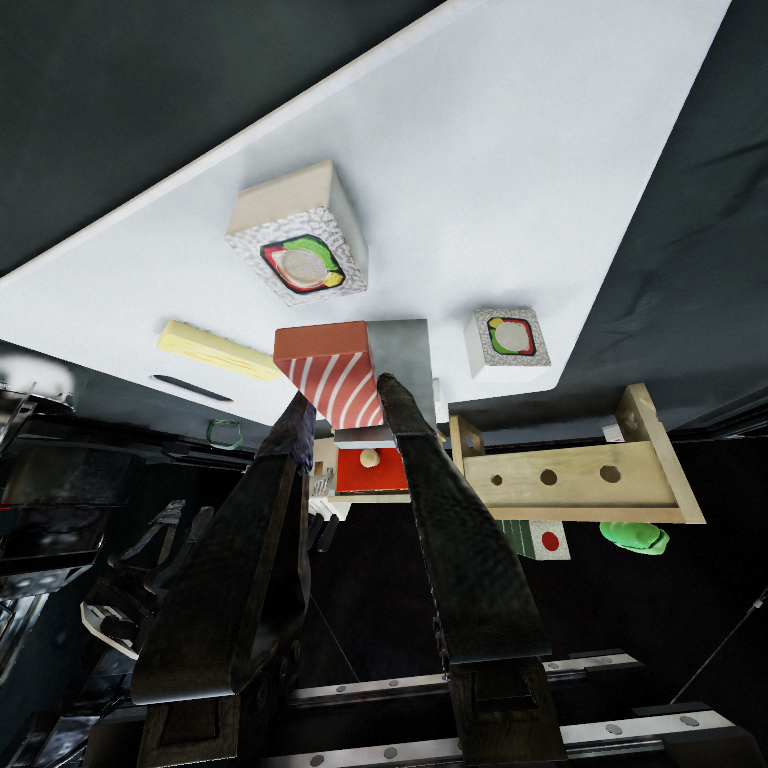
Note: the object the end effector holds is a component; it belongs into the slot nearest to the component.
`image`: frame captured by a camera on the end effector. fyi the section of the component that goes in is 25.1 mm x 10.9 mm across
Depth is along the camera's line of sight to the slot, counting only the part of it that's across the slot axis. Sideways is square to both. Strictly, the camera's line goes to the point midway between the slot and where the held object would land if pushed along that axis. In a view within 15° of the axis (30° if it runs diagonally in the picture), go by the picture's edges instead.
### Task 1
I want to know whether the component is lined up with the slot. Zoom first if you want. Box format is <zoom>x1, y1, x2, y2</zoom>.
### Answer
<zoom>290, 310, 430, 450</zoom>
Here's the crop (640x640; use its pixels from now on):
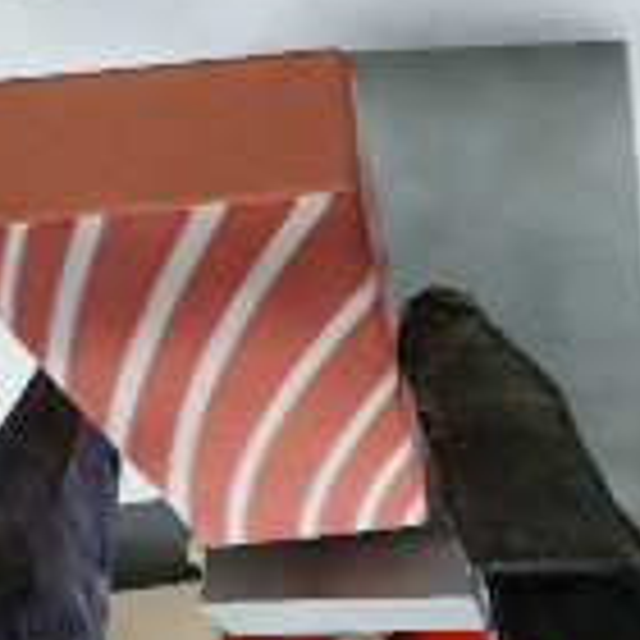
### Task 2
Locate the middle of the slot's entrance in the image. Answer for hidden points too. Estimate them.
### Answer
(398, 487)
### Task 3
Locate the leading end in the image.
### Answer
(314, 491)
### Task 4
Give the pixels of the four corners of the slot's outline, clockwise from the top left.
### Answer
(283, 437), (513, 431), (517, 538), (279, 544)
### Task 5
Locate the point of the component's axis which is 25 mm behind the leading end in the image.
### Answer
(279, 418)
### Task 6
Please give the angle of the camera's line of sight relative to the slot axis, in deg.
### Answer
17.1
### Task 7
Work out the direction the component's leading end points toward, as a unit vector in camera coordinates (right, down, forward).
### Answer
[0.05, 0.39, 0.92]
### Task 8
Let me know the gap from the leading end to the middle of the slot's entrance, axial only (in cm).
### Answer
0.2
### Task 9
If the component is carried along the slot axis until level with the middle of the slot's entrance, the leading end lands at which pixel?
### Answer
(317, 496)
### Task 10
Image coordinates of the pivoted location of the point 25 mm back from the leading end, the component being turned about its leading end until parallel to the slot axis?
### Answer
(277, 417)
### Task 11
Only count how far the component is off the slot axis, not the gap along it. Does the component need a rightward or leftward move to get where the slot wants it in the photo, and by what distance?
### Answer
Rightward, 9 mm
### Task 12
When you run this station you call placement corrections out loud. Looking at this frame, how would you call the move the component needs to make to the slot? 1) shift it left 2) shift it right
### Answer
2
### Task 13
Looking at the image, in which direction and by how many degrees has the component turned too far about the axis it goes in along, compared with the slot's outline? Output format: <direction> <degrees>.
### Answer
counterclockwise 4.8
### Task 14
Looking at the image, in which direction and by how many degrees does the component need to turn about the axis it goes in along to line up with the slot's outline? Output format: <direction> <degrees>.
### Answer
clockwise 4.8
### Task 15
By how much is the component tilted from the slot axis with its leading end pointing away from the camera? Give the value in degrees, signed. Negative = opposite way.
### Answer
+0.6
